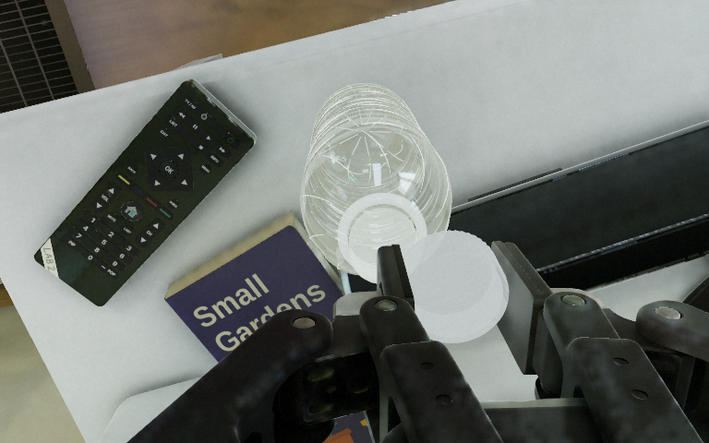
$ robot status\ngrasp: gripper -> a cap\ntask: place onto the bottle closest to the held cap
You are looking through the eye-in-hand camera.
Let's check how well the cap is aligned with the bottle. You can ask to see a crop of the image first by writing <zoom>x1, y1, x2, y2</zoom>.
<zoom>240, 100, 540, 400</zoom>
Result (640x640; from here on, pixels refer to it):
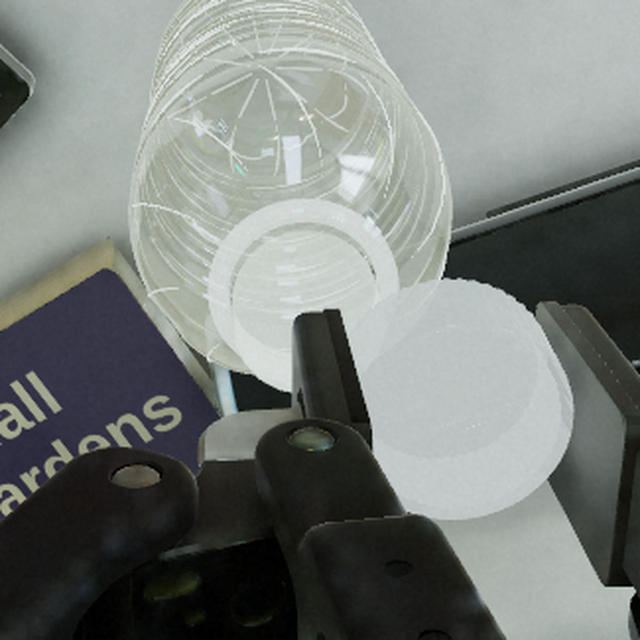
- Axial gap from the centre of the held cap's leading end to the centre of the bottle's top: 26.5 mm
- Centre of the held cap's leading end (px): (442, 376)
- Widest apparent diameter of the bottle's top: 154 px
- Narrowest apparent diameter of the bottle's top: 138 px
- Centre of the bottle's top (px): (309, 326)
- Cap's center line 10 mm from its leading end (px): (456, 413)
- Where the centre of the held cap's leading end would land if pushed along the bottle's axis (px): (412, 299)
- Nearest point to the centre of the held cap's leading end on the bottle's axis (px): (324, 407)
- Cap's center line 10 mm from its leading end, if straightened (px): (456, 412)
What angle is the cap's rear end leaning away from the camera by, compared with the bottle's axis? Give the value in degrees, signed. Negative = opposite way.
+1
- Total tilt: 1°
